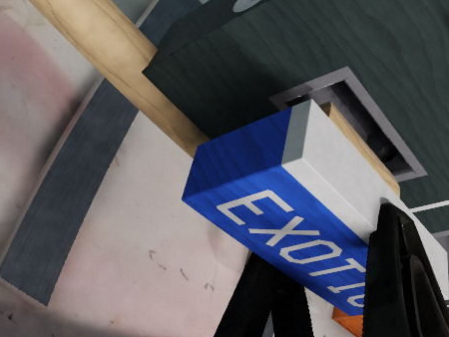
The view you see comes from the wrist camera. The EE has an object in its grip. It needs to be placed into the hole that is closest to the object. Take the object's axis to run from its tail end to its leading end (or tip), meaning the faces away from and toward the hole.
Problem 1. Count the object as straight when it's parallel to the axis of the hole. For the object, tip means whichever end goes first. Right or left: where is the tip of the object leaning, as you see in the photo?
left
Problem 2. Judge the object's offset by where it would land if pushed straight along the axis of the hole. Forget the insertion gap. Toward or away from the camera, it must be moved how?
Away from the camera
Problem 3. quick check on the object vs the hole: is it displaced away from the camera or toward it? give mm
toward the camera, 3.0 mm
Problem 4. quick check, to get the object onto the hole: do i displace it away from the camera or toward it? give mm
away from the camera, 3.0 mm
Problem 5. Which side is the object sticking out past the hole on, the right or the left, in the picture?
left
